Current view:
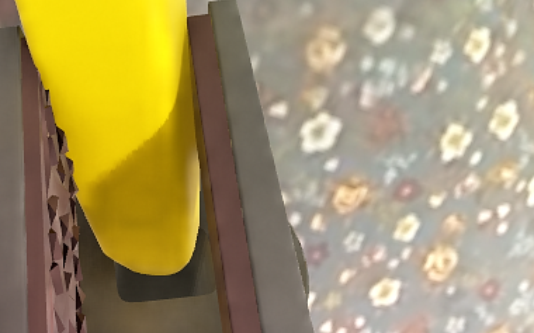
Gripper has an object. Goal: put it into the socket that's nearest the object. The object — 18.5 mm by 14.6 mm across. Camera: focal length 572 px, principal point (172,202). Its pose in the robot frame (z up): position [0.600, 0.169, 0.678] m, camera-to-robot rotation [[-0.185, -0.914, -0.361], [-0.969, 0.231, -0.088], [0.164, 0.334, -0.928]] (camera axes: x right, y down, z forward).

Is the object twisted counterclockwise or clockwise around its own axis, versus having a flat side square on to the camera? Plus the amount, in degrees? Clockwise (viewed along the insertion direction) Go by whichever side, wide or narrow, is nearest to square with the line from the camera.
21 degrees clockwise

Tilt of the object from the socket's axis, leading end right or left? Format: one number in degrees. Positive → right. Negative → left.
9

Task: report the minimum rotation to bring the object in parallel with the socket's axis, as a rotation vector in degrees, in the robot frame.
[4, -5, -7]

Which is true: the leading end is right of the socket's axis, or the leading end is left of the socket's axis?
left

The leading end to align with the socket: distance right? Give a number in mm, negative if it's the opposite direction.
2

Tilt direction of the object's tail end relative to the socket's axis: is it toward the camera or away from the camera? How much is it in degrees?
3 degrees away

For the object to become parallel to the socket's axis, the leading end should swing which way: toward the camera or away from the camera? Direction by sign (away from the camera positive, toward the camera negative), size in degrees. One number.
3

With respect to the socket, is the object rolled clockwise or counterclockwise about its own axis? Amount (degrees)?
19 degrees clockwise

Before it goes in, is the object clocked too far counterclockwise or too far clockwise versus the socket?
clockwise

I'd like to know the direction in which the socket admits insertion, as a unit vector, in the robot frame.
[-0.81, 0.13, -0.57]

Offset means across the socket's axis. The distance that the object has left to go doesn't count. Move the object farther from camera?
Yes

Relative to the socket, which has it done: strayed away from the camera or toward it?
toward

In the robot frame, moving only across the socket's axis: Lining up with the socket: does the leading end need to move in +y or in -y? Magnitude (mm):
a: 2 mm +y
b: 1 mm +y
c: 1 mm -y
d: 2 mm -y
d

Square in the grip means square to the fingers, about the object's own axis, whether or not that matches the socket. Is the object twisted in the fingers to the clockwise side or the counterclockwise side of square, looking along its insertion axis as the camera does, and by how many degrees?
the clockwise side, 16 degrees

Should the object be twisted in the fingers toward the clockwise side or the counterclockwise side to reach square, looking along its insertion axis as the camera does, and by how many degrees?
the counterclockwise side, 16 degrees

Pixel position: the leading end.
(155,252)

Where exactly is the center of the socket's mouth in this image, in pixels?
(164,262)

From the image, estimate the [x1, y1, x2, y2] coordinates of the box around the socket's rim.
[111, 225, 220, 304]

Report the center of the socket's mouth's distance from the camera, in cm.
11.5 cm

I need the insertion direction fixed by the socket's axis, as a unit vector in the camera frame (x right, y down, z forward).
[-0.07, 0.58, 0.81]

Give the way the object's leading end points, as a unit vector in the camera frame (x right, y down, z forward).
[0.09, 0.63, 0.77]

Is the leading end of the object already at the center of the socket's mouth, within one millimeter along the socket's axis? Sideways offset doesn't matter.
no

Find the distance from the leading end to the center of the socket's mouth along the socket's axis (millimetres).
5

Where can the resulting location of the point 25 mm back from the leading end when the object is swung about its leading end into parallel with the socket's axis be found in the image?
(162,171)

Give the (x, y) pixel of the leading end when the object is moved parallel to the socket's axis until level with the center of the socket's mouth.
(154,265)
